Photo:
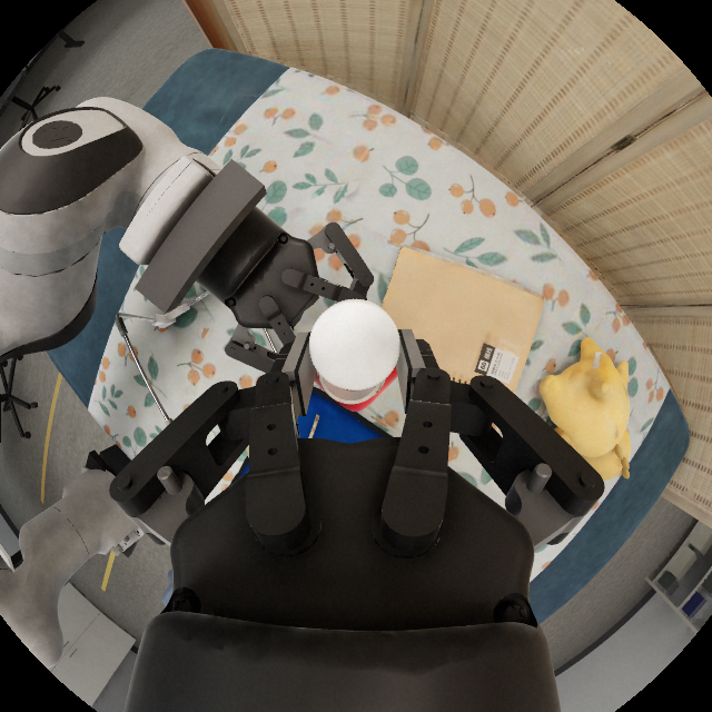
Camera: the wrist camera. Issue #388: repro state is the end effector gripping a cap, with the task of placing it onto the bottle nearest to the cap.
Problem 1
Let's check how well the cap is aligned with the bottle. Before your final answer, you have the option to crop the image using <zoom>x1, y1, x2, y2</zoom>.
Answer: <zoom>220, 210, 470, 460</zoom>
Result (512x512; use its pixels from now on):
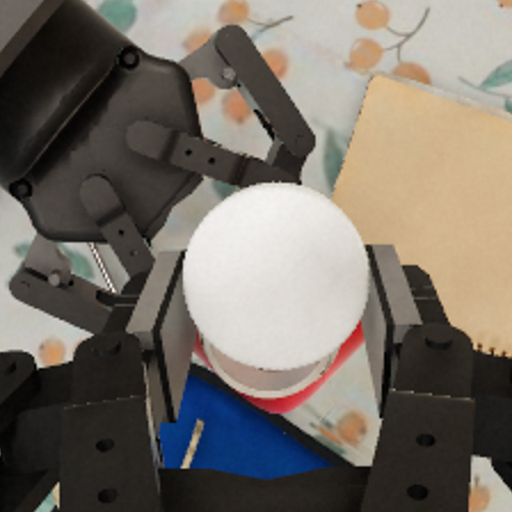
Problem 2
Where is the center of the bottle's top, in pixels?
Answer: (268,335)
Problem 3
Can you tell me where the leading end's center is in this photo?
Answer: (277,268)
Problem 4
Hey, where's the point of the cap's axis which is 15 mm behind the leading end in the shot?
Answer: (276,280)
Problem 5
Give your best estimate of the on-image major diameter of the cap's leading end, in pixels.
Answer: 171 px
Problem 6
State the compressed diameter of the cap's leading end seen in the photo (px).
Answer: 168 px
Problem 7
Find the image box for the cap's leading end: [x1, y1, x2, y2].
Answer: [192, 182, 363, 350]
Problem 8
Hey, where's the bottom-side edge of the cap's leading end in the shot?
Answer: (277,350)
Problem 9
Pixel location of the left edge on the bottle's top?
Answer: (201,334)
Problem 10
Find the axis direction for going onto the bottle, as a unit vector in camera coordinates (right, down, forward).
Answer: [0.03, -0.11, 0.99]
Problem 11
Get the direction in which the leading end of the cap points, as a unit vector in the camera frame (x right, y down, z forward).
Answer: [0.02, -0.22, 0.98]
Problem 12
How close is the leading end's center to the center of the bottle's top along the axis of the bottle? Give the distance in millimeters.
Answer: Unclear from nearly end-on: about 0 to 10 mm. A side view would help.
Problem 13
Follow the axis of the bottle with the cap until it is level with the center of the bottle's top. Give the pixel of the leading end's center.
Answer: (278,266)
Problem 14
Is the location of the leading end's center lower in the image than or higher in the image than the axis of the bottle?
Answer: Higher
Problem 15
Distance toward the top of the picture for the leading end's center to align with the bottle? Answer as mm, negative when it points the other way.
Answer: -17.1
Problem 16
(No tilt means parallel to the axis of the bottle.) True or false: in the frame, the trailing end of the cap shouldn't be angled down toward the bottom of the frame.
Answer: True
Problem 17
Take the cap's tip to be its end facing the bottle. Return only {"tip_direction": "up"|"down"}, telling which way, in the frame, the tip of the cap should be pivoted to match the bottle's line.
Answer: {"tip_direction": "down"}
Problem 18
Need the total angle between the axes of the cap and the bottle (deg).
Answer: 6°
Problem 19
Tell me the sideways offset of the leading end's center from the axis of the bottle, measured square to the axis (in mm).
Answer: 17.3 mm
